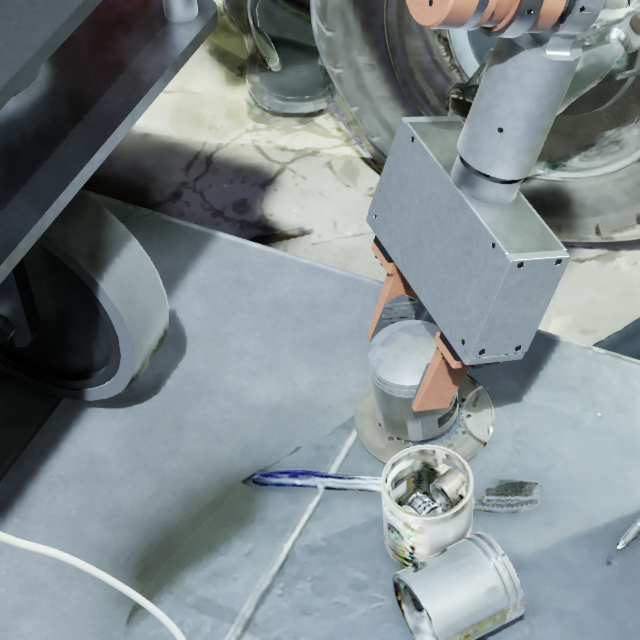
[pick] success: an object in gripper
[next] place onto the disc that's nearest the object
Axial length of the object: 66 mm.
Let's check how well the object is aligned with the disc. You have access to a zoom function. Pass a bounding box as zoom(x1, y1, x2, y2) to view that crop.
zoom(280, 300, 550, 570)
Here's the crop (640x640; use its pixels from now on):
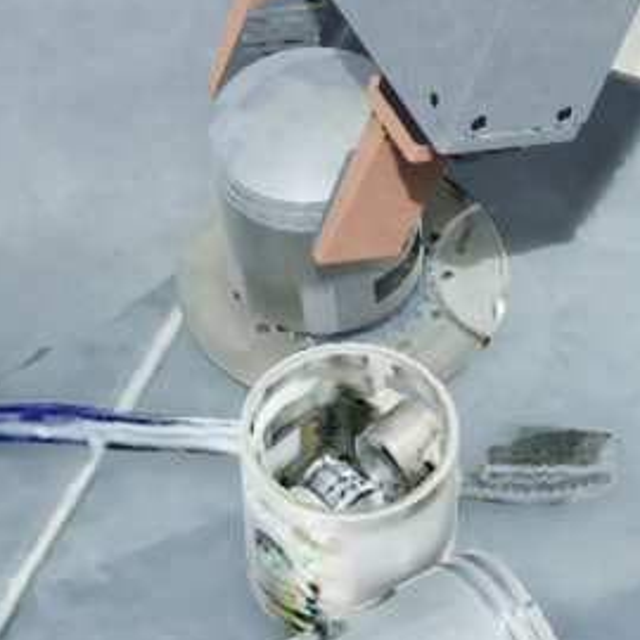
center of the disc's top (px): (341, 274)
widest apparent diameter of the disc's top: 332 px
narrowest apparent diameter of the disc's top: 258 px
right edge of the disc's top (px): (509, 273)
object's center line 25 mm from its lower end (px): (318, 201)
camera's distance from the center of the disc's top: 107.6 cm
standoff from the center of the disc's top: 6.2 mm
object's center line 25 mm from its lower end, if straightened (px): (324, 200)
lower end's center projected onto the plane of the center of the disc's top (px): (325, 268)
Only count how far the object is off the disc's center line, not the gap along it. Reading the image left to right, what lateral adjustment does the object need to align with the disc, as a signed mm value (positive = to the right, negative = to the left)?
+4.8 mm
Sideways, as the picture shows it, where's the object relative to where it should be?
Too far left
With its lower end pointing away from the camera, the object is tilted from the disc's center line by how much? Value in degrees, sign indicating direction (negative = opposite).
+1
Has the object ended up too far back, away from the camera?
Yes
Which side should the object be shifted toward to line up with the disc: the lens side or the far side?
the lens side
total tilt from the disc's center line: 4°
